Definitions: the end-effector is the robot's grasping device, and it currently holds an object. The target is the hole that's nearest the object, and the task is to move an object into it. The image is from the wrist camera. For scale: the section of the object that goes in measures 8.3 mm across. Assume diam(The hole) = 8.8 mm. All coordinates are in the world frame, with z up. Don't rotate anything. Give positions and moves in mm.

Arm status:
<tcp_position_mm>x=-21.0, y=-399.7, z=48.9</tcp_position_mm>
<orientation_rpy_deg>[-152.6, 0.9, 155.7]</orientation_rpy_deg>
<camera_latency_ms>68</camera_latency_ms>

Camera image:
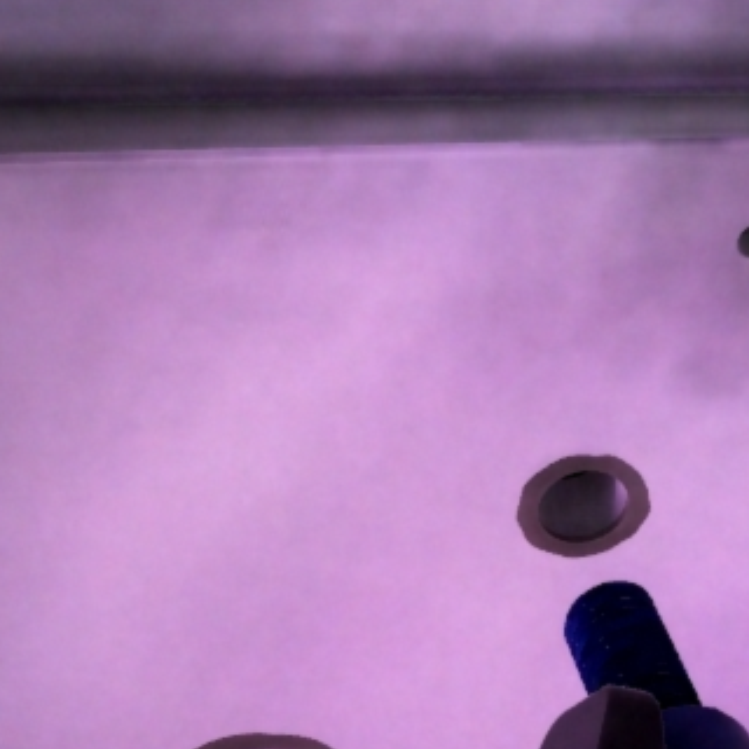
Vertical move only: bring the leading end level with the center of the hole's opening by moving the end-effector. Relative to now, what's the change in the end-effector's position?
x=0.0, y=0.0, z=-19.2
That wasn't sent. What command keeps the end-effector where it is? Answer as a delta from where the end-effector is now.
x=0.0, y=0.0, z=0.0
